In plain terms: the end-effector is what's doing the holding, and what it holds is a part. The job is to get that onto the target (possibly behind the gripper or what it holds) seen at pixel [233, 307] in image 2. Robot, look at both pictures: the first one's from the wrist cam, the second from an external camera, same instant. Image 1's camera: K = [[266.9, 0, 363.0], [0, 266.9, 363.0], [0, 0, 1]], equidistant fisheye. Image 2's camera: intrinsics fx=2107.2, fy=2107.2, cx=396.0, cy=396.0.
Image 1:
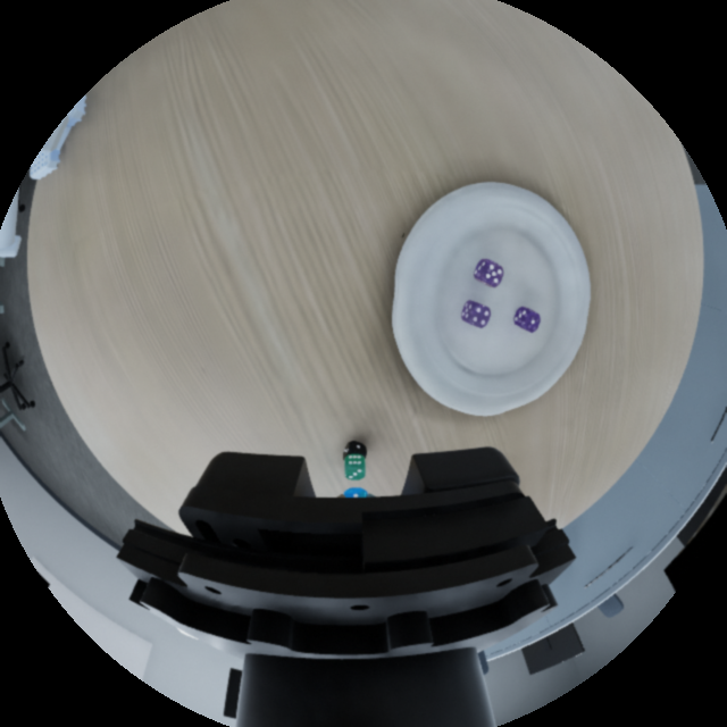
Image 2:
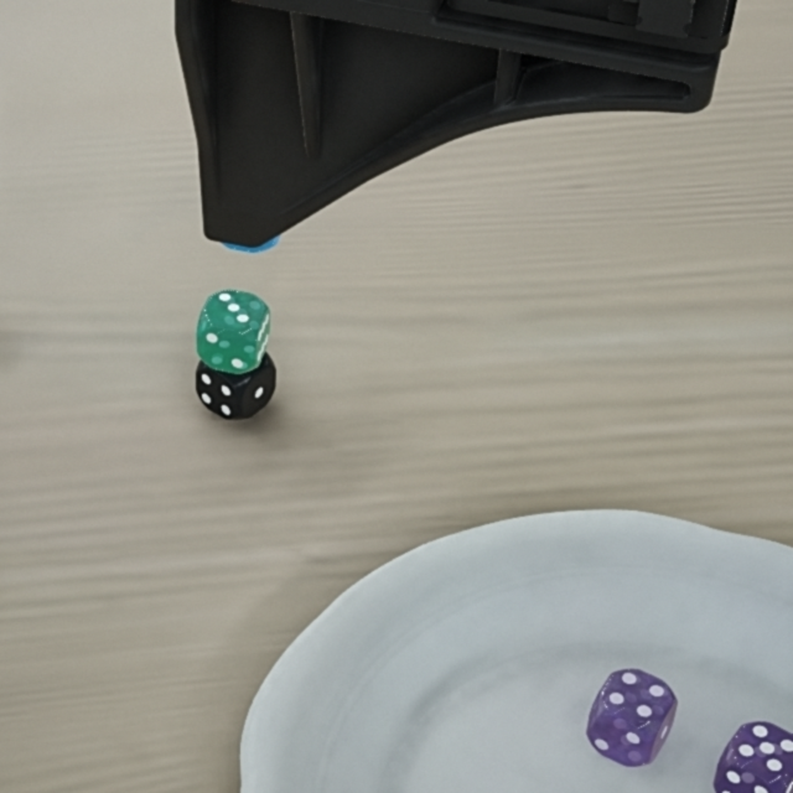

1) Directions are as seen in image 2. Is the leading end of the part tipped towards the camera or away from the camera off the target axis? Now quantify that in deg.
Towards, 0.3°

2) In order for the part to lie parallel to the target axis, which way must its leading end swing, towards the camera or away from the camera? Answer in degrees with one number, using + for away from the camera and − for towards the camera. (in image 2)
0.3

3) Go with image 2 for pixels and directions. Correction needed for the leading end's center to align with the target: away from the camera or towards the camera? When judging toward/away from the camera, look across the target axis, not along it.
Away

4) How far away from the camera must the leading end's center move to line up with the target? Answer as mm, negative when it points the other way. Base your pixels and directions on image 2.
1

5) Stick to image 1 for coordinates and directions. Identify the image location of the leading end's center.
(355,494)

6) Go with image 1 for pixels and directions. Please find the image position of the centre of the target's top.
(355,474)

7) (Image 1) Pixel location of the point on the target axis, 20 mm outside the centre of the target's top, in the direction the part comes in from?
(355,496)

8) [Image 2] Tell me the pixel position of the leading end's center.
(249,234)

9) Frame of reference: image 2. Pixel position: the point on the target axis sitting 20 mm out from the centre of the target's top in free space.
(234,237)

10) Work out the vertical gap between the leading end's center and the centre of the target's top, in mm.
21 mm

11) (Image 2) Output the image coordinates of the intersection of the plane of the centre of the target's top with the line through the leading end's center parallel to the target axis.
(248,310)

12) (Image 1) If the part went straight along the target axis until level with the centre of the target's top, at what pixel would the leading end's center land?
(354,470)

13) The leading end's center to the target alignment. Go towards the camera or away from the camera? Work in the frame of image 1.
Away

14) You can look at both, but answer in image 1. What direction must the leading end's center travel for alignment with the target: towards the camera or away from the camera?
Away
